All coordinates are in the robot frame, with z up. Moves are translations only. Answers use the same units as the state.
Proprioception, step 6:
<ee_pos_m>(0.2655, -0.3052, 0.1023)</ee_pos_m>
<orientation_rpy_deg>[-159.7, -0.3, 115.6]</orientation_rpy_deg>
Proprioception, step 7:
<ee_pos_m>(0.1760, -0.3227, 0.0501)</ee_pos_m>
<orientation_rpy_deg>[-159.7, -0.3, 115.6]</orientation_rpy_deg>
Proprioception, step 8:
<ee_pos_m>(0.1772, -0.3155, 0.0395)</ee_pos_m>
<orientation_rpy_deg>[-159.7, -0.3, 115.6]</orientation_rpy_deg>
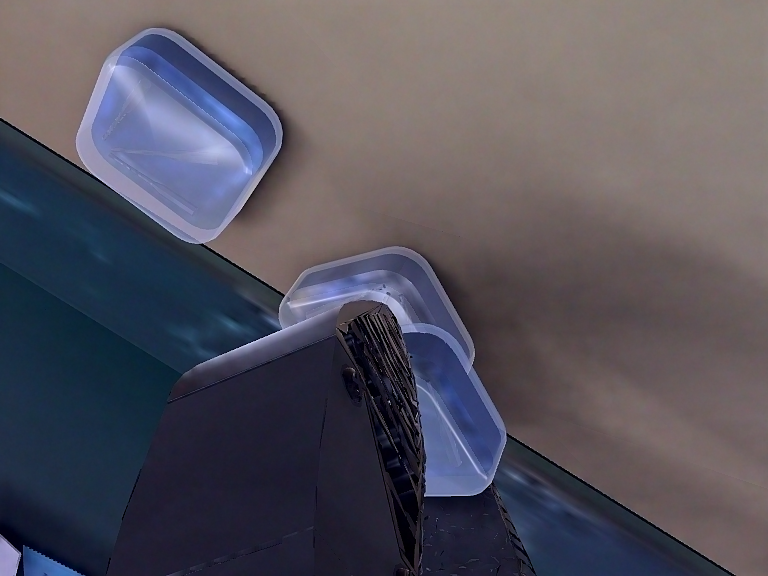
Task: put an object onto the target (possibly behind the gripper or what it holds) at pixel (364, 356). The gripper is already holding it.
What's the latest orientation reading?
[-159.7, -0.3, 115.6]
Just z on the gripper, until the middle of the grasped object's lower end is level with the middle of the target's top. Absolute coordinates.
(0.1772, -0.3155, 0.0336)
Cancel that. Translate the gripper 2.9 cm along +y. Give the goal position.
(0.1772, -0.2865, 0.0395)
